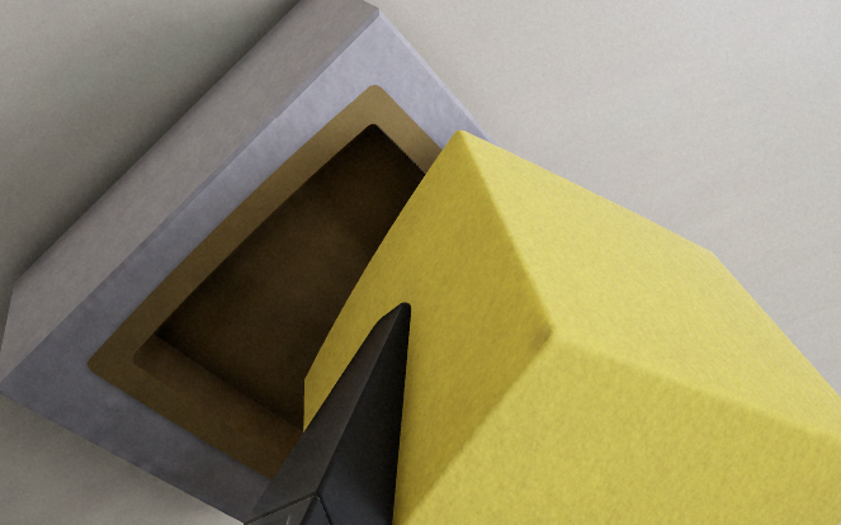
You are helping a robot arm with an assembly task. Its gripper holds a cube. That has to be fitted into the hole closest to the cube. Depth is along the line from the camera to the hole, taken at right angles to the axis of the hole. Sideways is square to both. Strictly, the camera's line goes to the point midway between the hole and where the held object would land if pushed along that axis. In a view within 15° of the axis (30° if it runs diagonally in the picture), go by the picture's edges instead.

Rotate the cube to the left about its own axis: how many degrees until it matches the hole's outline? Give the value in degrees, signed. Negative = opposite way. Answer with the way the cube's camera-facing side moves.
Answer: -21
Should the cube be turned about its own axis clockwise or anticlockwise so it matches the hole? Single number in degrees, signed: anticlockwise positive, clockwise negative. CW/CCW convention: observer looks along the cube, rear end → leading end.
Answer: -21
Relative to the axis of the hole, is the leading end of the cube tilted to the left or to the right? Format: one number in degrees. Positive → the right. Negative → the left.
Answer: 14
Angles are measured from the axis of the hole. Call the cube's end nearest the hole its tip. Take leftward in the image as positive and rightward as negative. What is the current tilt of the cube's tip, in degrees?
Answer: -14°
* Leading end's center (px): (508, 315)
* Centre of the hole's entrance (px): (364, 330)
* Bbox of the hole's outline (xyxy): [122, 114, 556, 504]
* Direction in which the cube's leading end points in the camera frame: [-0.18, -0.48, 0.86]
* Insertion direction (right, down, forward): [-0.39, -0.37, 0.84]
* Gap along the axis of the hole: 11.2 mm
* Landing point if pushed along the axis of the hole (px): (485, 289)
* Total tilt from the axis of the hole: 14°
